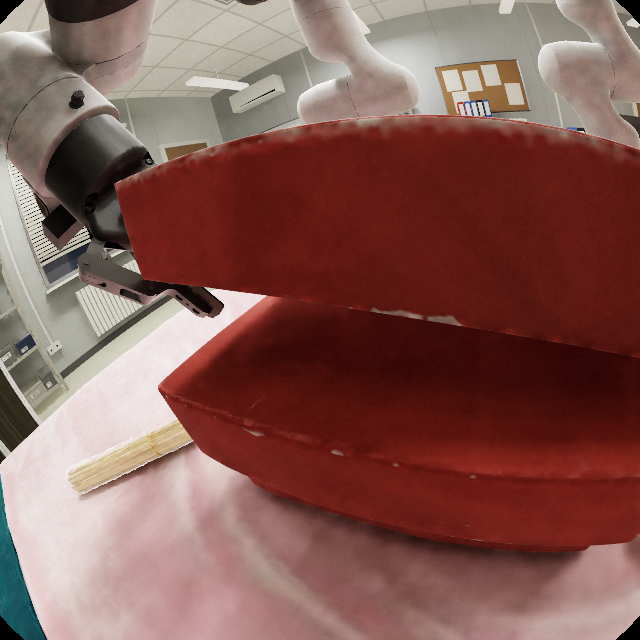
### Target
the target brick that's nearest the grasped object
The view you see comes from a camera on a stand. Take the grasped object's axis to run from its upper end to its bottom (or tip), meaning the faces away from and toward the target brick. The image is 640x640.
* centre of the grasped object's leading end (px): (397, 250)
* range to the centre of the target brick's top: 13.5 cm
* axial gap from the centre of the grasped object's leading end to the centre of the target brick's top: 34.9 mm
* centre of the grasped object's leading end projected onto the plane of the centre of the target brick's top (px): (408, 317)
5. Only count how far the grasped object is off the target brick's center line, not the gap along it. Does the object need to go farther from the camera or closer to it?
Closer to the camera, by 19.9 mm.
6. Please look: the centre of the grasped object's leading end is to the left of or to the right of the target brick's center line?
right
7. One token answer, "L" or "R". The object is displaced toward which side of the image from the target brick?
R
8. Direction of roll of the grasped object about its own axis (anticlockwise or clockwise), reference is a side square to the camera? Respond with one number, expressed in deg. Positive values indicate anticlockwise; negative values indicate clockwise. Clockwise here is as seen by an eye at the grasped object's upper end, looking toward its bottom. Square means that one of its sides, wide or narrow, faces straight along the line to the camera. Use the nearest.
-14
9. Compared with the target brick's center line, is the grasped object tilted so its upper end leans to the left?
no
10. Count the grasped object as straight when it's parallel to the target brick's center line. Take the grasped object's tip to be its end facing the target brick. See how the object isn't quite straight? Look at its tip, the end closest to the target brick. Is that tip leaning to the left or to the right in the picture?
Left
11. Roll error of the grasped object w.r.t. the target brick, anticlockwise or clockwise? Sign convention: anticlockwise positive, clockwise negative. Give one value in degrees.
0
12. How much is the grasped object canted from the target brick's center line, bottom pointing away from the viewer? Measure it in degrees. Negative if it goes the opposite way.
+4
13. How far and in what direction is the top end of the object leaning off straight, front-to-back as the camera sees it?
4° toward the camera
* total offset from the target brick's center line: 21.0 mm
